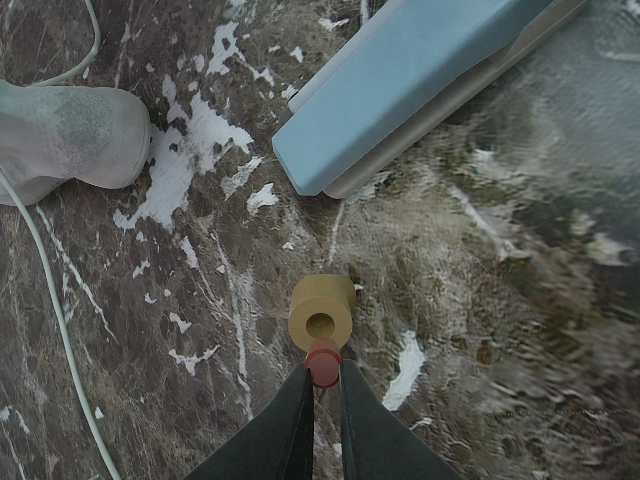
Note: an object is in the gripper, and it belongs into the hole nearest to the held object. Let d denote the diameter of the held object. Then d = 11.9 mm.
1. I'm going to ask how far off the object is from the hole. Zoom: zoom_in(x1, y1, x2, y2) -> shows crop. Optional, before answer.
zoom_in(200, 250, 410, 460)
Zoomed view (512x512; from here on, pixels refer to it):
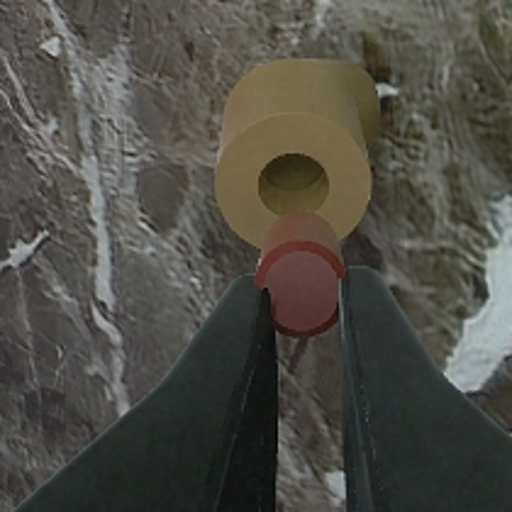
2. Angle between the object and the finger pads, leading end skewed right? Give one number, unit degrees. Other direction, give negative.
-2
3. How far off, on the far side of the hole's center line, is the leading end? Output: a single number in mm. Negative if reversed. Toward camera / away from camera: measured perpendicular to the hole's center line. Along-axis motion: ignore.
-0.2
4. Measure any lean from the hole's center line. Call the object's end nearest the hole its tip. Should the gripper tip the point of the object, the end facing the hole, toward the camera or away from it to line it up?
Toward the camera
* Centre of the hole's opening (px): (293, 186)
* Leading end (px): (301, 248)
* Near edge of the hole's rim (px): (291, 152)
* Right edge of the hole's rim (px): (329, 184)
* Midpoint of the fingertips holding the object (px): (306, 320)
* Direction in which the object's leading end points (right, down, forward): [0.01, 0.12, 0.99]
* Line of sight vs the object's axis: 9 degrees
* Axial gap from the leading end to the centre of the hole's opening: 21.6 mm
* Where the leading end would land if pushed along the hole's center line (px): (297, 184)
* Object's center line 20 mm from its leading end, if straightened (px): (305, 326)
